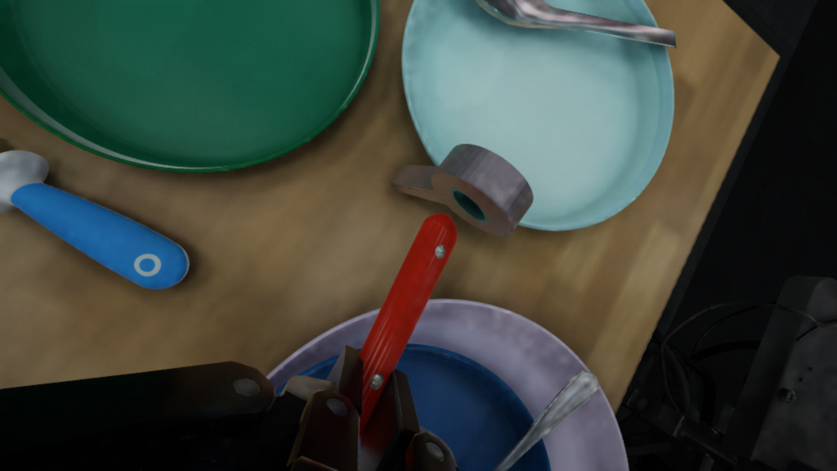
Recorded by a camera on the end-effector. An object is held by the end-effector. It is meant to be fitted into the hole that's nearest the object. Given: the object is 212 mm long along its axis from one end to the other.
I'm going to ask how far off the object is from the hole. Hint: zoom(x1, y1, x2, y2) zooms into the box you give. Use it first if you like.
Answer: zoom(290, 120, 540, 370)
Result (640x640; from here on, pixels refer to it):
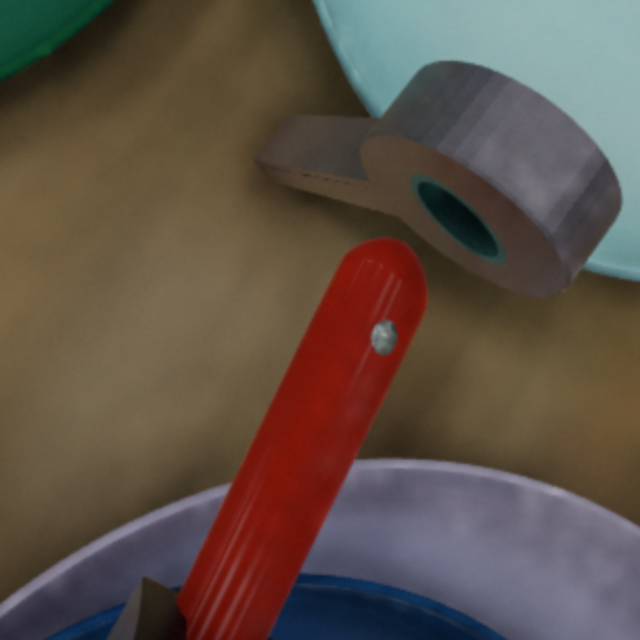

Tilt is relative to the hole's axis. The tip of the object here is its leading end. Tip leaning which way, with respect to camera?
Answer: Away from the camera.

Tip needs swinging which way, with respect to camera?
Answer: Toward the camera.

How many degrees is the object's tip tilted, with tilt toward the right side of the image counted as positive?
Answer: -10°
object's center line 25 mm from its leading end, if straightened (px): (311, 366)
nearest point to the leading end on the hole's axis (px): (429, 258)
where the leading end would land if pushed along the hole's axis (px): (433, 207)
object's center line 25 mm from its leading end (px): (336, 379)

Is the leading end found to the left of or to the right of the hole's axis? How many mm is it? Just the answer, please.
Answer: 4.5 mm left
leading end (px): (405, 244)

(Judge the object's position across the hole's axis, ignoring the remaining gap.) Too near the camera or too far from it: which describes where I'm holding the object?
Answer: Too far from it.
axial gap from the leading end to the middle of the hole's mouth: 7.9 mm
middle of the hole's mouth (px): (458, 220)
